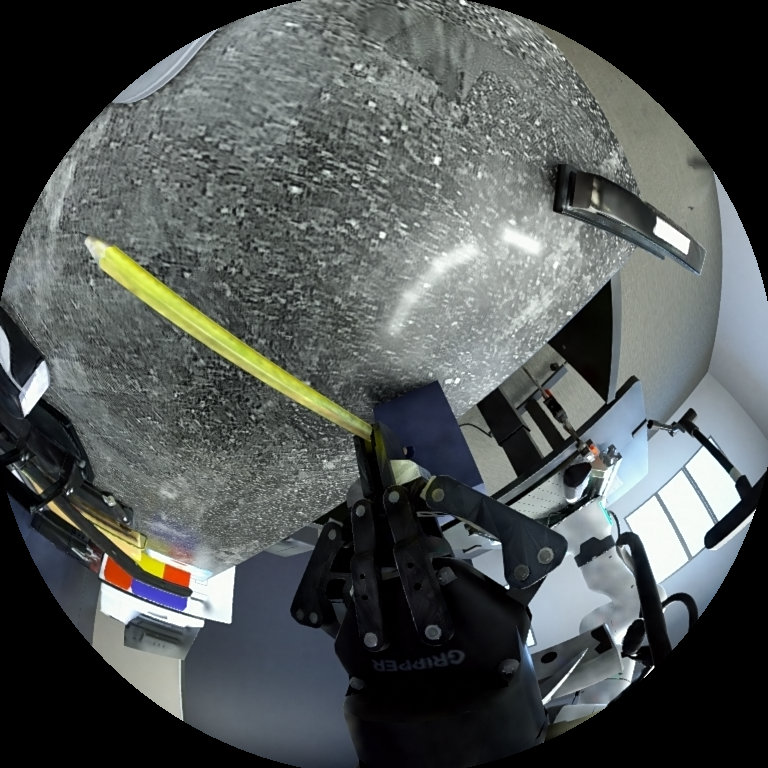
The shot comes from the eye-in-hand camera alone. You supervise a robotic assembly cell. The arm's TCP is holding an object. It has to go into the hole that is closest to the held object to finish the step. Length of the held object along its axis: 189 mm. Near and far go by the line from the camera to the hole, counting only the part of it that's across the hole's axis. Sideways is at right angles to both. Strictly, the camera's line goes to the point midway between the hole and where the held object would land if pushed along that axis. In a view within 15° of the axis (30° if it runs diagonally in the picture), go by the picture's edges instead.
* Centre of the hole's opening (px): (407, 452)
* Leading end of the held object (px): (403, 452)
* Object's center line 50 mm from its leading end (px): (355, 425)
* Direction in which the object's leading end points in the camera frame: [0.52, 0.45, 0.72]
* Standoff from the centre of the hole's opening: 4.1 mm
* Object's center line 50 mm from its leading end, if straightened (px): (367, 401)
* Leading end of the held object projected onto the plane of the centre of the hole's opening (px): (405, 455)
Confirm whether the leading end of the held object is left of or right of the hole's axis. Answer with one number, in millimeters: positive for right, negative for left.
-2.1
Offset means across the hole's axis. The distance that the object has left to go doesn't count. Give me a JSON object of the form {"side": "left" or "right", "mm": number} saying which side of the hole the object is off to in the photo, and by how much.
{"side": "left", "mm": 2.1}
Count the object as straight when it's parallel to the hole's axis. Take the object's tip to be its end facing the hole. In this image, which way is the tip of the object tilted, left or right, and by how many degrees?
Right, 13 degrees
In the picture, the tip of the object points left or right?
right
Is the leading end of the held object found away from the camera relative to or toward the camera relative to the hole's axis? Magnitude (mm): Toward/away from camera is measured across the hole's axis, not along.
Toward, 1.2 mm
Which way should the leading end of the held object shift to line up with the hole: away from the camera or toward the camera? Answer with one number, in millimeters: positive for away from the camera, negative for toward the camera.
1.2
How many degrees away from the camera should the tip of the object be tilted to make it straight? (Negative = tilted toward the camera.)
-9°
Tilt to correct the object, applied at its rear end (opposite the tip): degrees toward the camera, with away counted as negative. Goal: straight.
-9°
